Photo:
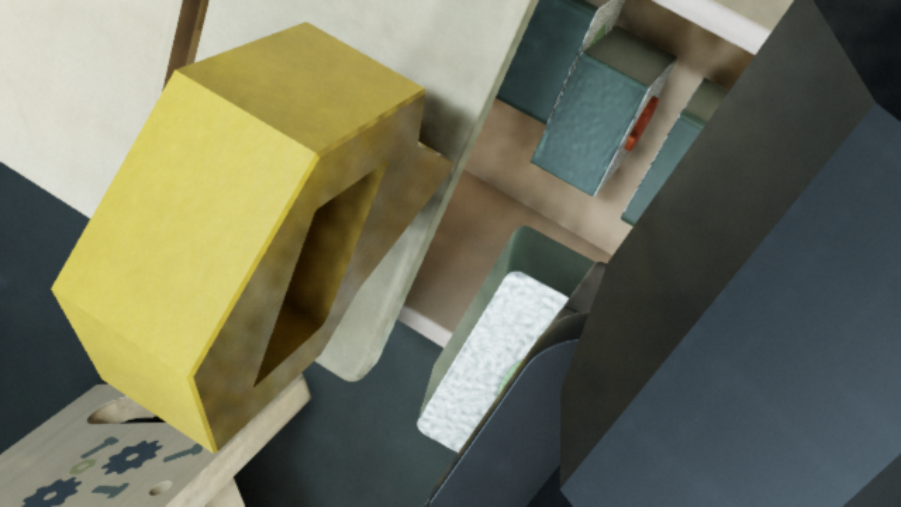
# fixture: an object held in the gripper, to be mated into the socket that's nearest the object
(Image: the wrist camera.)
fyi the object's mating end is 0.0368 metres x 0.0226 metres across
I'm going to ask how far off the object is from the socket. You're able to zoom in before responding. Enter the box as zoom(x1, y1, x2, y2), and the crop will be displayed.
zoom(170, 37, 640, 507)
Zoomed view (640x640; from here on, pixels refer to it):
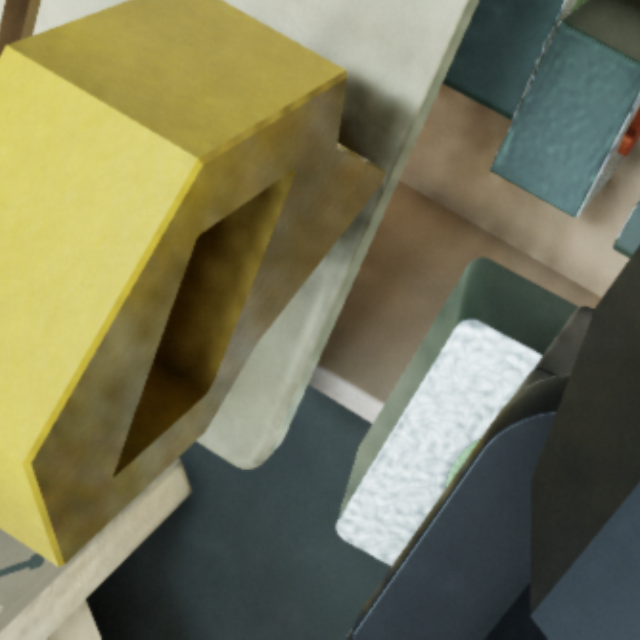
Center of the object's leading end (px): [402, 389]
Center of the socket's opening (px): [204, 323]
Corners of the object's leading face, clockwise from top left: [472, 249], [459, 313], [330, 533], [355, 451]
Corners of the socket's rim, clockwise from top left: [197, 236], [298, 166], [210, 390], [110, 480]
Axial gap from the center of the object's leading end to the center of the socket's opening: 26.3 mm
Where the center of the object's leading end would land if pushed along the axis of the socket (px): [237, 289]
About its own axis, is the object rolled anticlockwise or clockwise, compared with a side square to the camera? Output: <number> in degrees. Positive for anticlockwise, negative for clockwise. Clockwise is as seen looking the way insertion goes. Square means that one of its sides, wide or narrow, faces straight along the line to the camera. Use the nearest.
27
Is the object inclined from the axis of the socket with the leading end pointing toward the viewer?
Yes
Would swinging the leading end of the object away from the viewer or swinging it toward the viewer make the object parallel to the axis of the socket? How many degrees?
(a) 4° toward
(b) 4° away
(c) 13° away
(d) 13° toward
c
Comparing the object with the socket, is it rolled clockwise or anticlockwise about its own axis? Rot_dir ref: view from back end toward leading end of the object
Clockwise
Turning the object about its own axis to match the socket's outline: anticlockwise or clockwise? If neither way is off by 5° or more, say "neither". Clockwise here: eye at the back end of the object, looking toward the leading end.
Anticlockwise
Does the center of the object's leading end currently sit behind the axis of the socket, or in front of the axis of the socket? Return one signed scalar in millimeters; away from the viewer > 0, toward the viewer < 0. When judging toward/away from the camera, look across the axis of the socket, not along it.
5.0
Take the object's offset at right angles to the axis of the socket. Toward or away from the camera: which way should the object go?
Toward the camera
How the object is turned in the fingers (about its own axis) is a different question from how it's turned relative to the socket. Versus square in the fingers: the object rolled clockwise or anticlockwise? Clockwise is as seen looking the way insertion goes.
Clockwise
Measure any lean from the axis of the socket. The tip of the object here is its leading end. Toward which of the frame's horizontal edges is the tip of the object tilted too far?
Toward the bottom edge
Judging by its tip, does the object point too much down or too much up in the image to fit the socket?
down
